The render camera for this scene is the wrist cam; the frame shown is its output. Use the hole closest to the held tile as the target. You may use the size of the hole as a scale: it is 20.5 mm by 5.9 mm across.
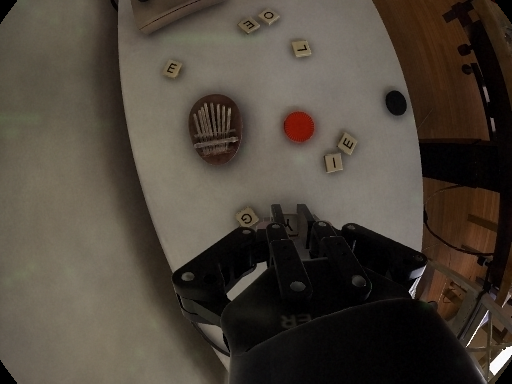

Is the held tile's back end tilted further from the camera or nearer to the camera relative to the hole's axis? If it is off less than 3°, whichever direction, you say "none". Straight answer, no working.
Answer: Nearer

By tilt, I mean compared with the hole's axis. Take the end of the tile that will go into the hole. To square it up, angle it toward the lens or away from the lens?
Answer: Toward the lens

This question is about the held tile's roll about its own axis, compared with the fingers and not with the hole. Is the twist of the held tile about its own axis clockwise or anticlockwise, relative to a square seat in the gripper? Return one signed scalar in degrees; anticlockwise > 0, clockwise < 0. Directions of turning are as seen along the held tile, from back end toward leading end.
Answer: -5

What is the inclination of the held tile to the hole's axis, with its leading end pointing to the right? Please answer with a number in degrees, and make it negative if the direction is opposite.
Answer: -3

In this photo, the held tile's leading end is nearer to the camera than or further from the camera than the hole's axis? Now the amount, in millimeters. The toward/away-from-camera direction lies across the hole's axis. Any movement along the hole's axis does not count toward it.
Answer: Unclear from this view: somewhere between 1.0 mm nearer and 9.0 mm further. A closer look or another angle would help.
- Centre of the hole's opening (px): [287, 235]
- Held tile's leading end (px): [286, 233]
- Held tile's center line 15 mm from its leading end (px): [287, 217]
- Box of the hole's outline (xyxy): [275, 233, 299, 237]
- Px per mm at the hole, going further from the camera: 0.4
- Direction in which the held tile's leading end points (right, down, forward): [0.00, 0.95, 0.30]
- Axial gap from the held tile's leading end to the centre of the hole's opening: 1.6 mm
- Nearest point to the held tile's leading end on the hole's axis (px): [287, 234]
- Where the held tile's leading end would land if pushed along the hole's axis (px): [286, 235]
